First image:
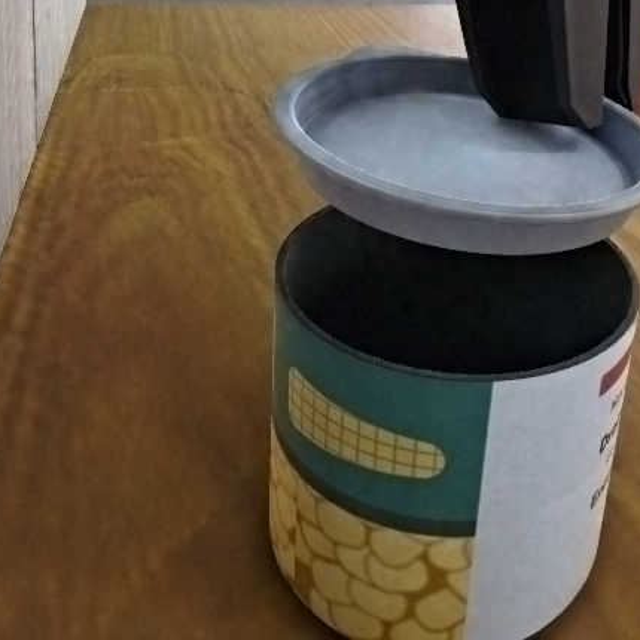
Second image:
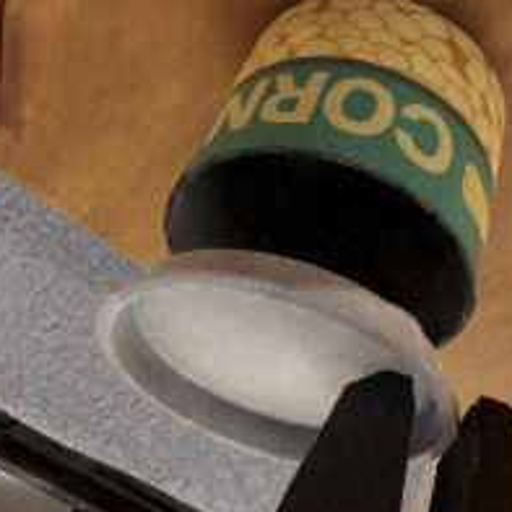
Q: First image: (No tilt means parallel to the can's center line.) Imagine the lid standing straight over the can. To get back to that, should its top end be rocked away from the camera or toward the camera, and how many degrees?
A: Away from the camera, 2 degrees.

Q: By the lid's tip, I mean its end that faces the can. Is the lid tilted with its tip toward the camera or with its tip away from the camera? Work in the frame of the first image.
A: It's tilted 2° with its tip away from the camera.

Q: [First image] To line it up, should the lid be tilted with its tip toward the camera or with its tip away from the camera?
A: Tilt it 2° with its tip toward the camera.

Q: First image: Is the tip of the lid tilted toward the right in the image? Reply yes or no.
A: no
